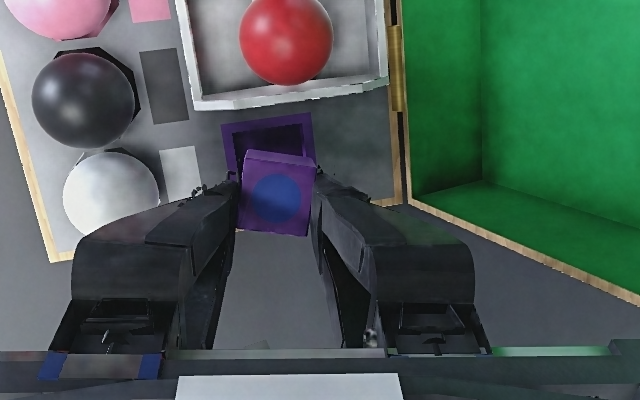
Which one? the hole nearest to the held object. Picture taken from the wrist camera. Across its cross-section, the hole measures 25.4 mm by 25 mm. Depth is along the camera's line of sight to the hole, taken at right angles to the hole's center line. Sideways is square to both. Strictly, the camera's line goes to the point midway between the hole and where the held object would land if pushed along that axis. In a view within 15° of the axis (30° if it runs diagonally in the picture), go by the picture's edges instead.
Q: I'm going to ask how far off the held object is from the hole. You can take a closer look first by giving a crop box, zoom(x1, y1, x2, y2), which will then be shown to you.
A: zoom(130, 90, 330, 290)
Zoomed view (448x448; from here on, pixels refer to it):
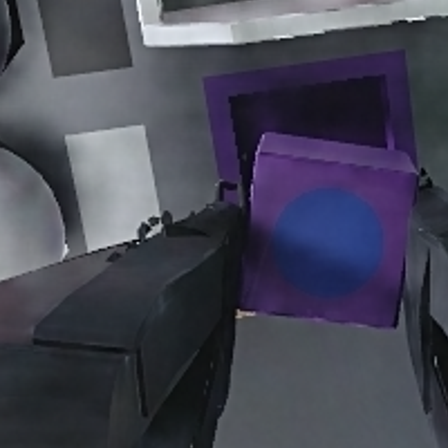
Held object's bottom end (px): (326, 213)
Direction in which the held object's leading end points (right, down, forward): [-0.09, -0.21, 0.97]
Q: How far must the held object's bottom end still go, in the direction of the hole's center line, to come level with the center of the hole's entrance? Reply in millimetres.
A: Unclear from nearly end-on: roughly 1 to 22 mm. A look from the side would settle it.
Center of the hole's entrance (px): (318, 162)
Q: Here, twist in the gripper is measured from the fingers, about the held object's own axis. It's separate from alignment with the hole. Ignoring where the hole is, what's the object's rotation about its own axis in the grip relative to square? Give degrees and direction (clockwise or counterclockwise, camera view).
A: 7° clockwise
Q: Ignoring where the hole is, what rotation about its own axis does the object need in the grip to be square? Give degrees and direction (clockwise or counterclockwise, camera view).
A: 7° counterclockwise
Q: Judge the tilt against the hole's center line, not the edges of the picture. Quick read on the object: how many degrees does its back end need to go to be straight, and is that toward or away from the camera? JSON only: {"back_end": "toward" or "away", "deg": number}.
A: {"back_end": "away", "deg": 7}
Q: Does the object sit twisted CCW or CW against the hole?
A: It sits twisted 15° CW.
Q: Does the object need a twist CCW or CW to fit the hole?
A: It needs a 15° twist CCW.
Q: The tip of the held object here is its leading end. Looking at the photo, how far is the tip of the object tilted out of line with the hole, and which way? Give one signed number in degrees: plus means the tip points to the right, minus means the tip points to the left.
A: 4°
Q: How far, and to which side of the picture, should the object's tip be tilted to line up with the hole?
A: 4° to the left
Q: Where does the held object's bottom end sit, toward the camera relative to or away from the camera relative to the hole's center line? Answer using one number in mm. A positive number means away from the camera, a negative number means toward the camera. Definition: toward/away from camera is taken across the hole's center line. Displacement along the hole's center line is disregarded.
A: 4.2
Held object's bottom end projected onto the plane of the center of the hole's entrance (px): (316, 190)
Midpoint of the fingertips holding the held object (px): (329, 203)
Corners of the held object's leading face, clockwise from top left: (263, 130), (409, 151), (387, 292), (244, 273)
